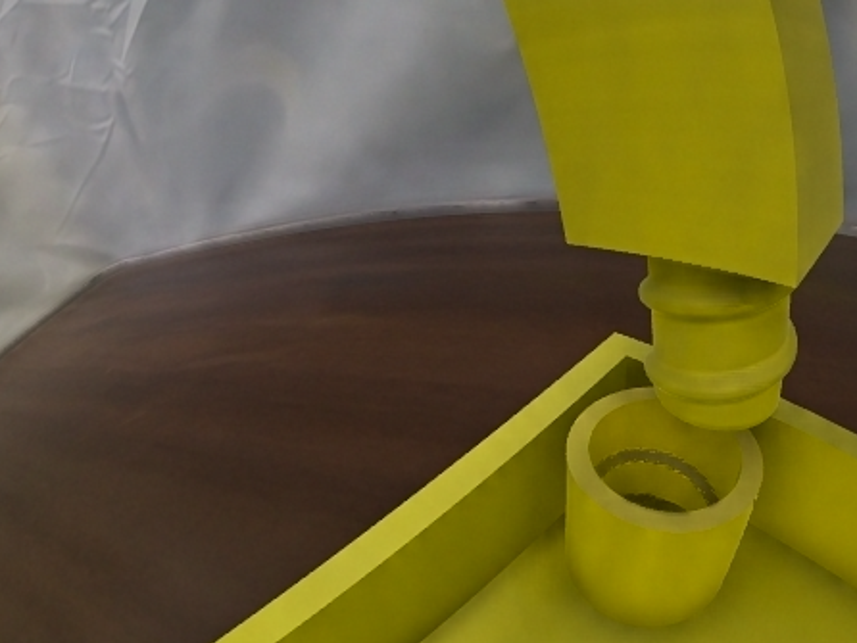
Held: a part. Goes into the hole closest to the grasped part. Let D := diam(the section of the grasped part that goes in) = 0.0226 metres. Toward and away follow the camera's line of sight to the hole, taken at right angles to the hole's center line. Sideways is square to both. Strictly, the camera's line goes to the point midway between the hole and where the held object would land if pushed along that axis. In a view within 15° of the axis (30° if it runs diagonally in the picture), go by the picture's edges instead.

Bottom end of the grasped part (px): (716,390)
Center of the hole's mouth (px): (666,449)
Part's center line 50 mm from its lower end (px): (688,34)
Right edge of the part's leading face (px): (779,399)
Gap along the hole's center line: 0.0070 m
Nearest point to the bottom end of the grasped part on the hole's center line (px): (671,413)
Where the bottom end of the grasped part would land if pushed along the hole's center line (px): (710,426)
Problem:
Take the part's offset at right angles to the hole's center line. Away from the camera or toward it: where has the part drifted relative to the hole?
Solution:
Away from it
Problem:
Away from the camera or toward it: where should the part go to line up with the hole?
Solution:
Toward it
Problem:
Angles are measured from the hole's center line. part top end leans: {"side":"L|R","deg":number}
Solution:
{"side":"L","deg":4}
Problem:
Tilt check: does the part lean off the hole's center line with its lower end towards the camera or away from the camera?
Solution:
Towards
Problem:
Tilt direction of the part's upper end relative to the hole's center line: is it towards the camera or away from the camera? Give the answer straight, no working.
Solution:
Away
